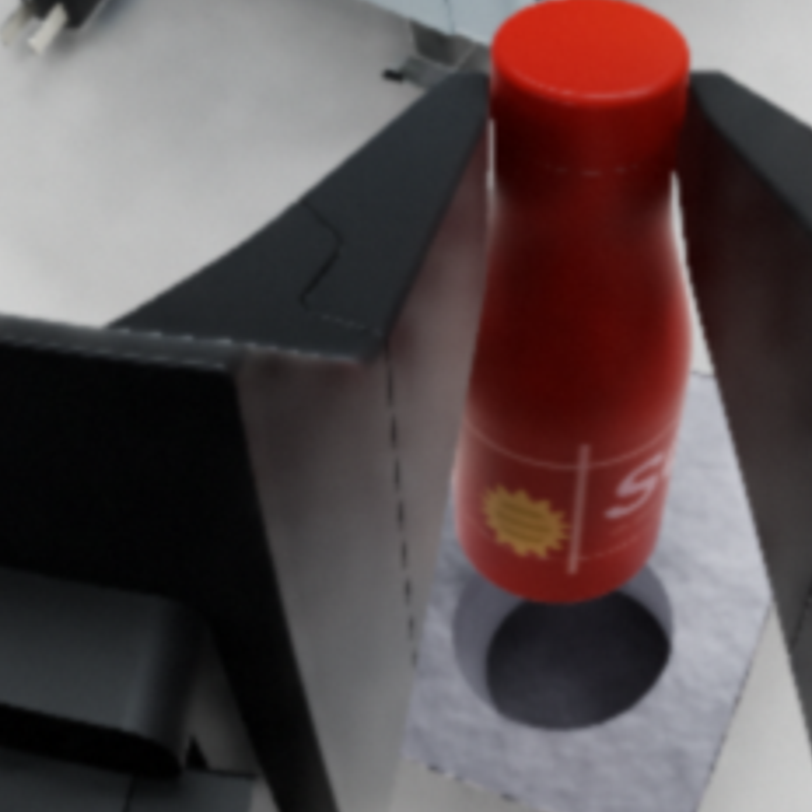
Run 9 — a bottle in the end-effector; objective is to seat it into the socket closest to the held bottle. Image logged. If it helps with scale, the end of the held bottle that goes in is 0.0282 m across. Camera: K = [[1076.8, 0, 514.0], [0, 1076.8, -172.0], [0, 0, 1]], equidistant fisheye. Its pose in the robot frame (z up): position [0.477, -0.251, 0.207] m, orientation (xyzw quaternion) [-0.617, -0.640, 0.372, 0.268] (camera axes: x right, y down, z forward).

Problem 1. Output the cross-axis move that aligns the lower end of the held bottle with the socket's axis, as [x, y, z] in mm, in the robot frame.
[14.6, 1.4, 0.0]
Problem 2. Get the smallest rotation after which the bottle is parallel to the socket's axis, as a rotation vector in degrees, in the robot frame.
[6, 16, 0]
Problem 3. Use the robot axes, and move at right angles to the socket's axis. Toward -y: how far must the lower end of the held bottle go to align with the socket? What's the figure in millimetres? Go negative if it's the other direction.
-1.4
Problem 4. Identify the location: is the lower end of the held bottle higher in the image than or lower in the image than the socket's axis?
Higher
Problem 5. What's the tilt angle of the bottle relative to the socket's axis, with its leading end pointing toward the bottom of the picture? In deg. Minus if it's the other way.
16
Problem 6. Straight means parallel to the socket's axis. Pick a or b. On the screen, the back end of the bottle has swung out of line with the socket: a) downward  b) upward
b
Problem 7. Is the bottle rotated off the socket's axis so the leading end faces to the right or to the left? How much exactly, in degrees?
Left, 7 degrees
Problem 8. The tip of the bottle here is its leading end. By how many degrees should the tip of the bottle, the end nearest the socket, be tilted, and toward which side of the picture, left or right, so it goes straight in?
7° to the right
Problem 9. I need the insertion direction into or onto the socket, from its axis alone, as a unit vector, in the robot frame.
[0.00, 0.00, -1.00]
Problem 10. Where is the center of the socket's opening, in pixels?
(562, 629)
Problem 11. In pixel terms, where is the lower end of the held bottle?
(557, 526)
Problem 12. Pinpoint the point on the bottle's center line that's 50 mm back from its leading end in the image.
(576, 281)
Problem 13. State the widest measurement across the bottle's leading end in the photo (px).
201 px
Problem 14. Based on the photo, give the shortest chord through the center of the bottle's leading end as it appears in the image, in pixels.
155 px
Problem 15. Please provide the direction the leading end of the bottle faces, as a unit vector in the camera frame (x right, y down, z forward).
[-0.02, 0.94, 0.34]
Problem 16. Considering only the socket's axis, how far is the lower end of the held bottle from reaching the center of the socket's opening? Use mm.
Unclear from nearly end-on: probably 2 to 19 mm. A side view would help.
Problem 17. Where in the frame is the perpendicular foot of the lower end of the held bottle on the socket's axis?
(559, 623)
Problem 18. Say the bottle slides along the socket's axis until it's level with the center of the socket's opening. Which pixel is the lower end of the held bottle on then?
(560, 535)
